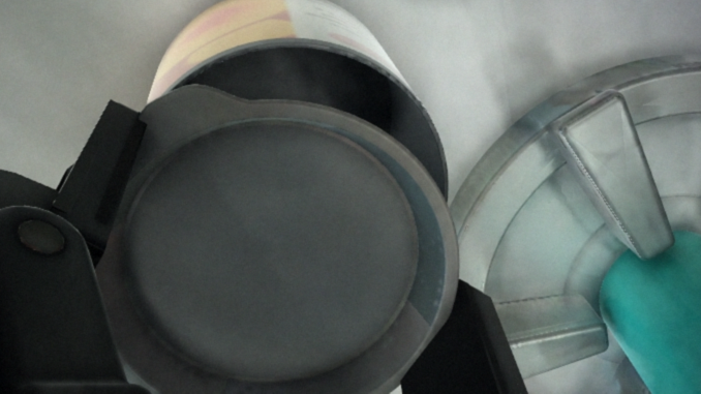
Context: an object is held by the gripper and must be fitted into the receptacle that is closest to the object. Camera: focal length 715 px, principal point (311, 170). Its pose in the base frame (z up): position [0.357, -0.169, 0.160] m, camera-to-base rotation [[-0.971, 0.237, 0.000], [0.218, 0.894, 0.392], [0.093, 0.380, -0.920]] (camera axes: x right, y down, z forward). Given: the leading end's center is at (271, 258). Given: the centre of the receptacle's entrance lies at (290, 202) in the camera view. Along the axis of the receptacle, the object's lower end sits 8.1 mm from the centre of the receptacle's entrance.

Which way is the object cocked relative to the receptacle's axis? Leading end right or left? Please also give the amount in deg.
0.9° right
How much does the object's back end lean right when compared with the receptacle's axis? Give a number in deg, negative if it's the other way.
-0.9
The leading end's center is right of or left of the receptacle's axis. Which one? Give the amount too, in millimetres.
5 mm left
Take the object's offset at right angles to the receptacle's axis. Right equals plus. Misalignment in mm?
-5 mm
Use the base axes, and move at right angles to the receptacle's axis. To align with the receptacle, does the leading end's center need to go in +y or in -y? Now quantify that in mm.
6 mm -y
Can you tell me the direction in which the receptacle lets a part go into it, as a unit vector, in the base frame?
[0.00, 0.00, -1.00]
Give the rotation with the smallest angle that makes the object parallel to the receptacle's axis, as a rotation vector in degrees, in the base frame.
[-1, -1, 0]
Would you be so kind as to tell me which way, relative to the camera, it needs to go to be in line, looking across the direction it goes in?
Toward the camera
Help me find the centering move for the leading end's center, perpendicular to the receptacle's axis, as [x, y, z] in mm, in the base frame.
[-5.5, -6.3, 0.0]
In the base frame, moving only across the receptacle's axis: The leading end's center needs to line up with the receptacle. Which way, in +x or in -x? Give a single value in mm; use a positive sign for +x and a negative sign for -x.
-6
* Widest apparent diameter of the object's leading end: 308 px
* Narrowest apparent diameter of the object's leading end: 270 px
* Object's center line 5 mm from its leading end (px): (272, 272)
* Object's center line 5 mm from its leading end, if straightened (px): (272, 272)
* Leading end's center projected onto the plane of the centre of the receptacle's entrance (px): (270, 237)
